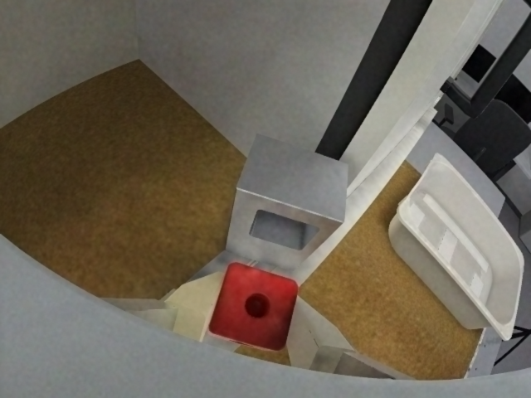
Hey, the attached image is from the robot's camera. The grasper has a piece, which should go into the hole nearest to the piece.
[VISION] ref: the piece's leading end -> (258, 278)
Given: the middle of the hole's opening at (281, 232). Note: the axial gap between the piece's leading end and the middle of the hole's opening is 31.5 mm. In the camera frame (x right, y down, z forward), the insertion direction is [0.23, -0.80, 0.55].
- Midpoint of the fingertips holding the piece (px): (253, 296)
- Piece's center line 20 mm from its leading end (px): (248, 315)
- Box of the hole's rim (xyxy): [248, 208, 321, 251]
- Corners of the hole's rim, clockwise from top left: (257, 208), (321, 228), (300, 251), (248, 235)
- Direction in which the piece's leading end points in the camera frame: [0.24, -0.80, 0.55]
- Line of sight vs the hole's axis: 63 degrees
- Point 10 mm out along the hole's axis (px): (278, 247)
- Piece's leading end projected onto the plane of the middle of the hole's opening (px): (272, 226)
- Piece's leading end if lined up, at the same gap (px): (269, 283)
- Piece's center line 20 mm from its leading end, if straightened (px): (249, 315)

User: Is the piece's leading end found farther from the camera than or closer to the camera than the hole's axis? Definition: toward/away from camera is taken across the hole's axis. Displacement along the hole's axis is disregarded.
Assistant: Closer

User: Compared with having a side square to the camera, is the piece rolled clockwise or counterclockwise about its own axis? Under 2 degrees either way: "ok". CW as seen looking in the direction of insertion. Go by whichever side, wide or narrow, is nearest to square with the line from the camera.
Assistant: Clockwise

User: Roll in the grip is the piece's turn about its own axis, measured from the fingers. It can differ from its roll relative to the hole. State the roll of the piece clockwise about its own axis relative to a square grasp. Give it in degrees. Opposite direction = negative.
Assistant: 3

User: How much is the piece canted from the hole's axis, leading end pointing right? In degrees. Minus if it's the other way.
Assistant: 0

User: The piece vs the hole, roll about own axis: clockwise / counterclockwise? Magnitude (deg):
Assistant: 2 degrees clockwise

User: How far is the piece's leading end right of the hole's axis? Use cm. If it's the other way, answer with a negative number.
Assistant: -0.6

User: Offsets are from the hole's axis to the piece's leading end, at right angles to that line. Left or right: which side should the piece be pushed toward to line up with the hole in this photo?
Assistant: right
